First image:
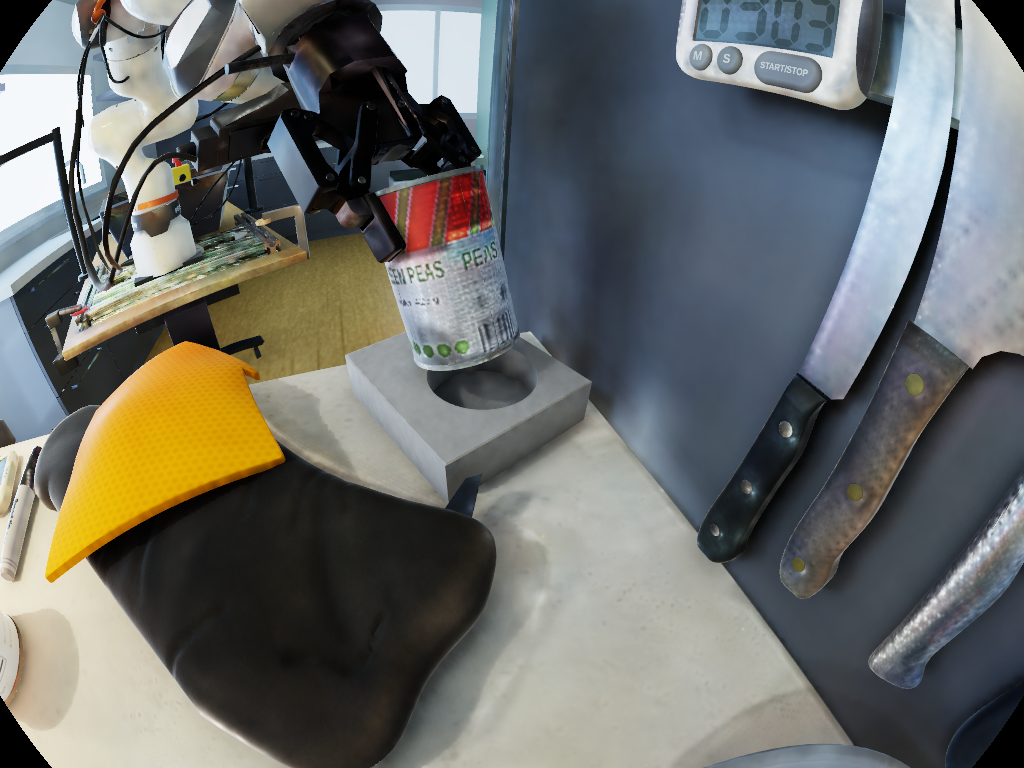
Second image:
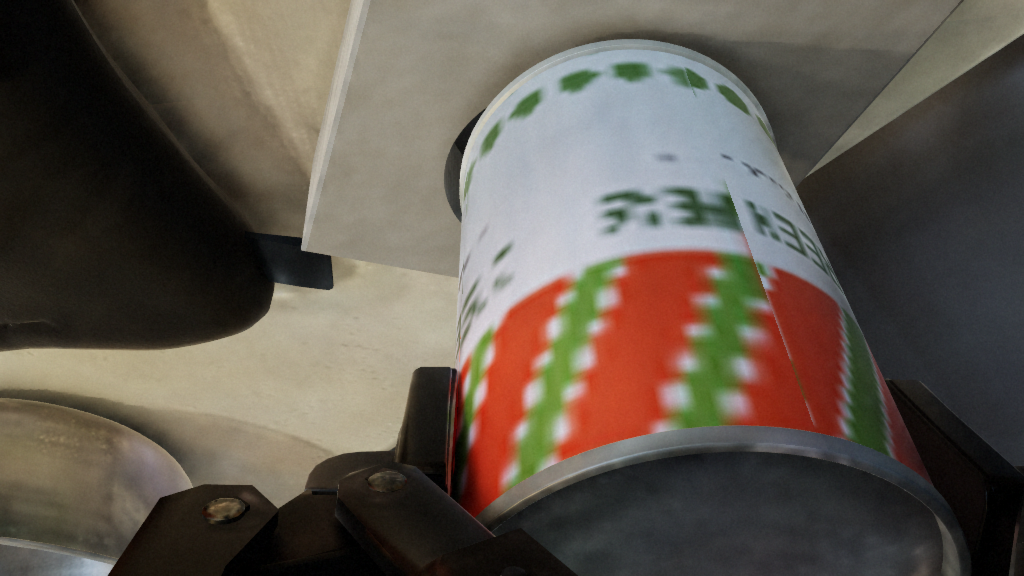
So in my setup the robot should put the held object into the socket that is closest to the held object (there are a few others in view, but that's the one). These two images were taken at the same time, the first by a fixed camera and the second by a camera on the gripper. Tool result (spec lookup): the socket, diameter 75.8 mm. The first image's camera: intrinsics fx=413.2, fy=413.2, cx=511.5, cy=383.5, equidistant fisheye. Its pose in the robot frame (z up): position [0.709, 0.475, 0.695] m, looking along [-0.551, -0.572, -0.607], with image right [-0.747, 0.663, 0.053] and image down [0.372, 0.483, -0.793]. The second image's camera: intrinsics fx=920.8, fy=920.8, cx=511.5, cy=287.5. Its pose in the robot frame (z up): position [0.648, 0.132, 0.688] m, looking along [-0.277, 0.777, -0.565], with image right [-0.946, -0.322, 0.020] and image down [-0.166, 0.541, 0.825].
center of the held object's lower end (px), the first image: (466, 343)
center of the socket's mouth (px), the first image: (482, 373)
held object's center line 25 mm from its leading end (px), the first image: (457, 310)
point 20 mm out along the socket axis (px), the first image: (482, 348)
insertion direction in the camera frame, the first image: [-0.05, 0.79, 0.61]
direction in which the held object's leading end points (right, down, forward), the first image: [0.20, 0.85, 0.48]
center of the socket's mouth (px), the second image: (589, 182)
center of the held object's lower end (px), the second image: (617, 187)
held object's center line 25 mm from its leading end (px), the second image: (628, 249)
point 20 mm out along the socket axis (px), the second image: (594, 243)
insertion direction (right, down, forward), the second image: [-0.02, -0.82, 0.57]
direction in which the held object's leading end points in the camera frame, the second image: [-0.01, -0.63, 0.78]
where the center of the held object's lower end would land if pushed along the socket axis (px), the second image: (611, 139)
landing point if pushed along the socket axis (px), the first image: (466, 362)
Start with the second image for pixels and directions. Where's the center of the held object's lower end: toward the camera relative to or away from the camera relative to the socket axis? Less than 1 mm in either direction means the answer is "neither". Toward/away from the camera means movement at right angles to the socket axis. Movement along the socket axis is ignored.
toward
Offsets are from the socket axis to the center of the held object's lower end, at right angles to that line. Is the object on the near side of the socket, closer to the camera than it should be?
Yes
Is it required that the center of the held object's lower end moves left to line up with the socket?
yes
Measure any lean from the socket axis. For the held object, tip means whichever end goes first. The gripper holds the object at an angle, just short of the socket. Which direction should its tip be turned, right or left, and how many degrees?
Right, 2 degrees
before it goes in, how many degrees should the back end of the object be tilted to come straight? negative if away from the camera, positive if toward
-17°
